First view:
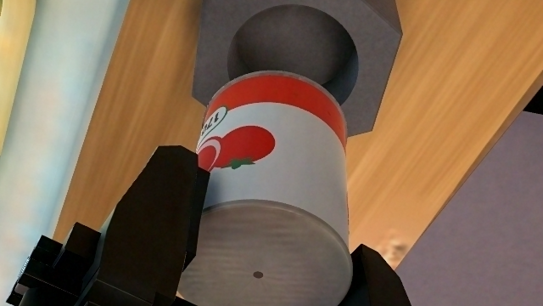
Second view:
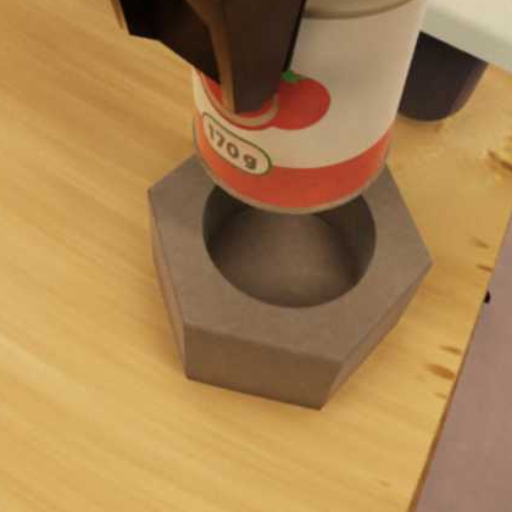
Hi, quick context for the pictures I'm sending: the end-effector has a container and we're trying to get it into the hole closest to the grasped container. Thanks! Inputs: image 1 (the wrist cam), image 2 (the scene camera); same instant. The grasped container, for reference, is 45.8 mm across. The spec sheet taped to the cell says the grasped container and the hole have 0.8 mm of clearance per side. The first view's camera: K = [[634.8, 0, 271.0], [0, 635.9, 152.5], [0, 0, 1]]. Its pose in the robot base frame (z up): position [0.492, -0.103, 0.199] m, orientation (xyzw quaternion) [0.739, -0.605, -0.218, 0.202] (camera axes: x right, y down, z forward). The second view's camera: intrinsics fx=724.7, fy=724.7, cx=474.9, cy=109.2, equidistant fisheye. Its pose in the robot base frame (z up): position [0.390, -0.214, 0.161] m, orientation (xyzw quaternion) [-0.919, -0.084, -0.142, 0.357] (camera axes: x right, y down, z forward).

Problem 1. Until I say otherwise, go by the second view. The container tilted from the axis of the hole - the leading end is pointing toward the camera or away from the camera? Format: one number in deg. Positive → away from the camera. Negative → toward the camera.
+1.0
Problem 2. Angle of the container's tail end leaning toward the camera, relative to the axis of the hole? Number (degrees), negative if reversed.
+1.0
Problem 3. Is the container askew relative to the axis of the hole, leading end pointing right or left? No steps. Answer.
right
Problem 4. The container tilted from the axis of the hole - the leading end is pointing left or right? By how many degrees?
3.9 degrees right
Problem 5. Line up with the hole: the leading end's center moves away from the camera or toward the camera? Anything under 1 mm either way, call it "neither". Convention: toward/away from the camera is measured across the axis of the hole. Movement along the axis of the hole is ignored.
toward
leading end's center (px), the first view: (274, 132)
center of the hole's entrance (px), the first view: (292, 67)
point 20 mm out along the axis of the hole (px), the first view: (289, 94)
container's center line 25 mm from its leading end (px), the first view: (268, 183)
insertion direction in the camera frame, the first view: [0.08, -0.56, 0.82]
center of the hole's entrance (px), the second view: (290, 227)
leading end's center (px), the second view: (292, 129)
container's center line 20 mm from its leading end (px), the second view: (298, 70)
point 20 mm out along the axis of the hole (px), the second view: (299, 185)
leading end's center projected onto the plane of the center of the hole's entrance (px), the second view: (274, 213)
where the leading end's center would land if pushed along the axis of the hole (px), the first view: (282, 77)
